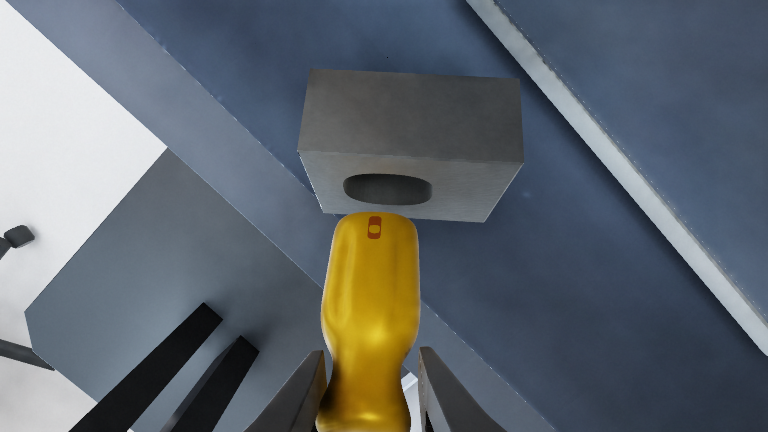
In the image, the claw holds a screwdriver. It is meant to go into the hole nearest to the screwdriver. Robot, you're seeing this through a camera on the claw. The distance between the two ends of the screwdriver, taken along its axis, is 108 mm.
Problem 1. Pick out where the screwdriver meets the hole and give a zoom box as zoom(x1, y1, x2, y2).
zoom(200, 72, 560, 432)
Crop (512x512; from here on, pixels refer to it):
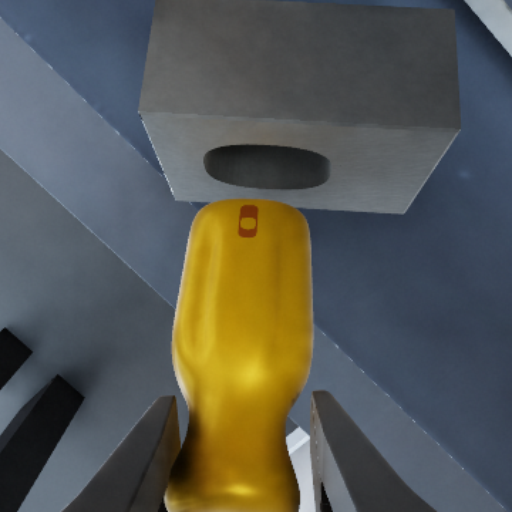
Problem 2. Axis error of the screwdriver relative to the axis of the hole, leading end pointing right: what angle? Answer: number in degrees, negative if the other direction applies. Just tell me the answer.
-0.5
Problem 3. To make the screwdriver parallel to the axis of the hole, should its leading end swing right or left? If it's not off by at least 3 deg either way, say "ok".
ok
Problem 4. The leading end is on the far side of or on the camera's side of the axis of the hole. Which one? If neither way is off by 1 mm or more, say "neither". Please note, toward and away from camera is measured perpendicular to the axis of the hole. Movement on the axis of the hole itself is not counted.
far side
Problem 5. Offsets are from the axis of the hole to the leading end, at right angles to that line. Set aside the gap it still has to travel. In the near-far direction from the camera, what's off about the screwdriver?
It's too far from the camera.
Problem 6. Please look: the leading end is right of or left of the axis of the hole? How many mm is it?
left, 3 mm
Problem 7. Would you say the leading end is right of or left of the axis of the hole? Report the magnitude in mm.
left, 3 mm
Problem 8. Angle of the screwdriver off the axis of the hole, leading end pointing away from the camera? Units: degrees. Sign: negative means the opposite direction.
22.9
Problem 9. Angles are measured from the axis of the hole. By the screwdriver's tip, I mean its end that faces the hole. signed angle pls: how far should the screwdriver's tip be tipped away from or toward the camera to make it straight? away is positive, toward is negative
-22.9°
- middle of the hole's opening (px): [267, 169]
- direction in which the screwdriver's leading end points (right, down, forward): [0.04, -0.73, 0.68]
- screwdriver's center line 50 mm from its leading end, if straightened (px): [233, 459]
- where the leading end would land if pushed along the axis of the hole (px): [254, 183]
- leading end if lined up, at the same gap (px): [264, 212]
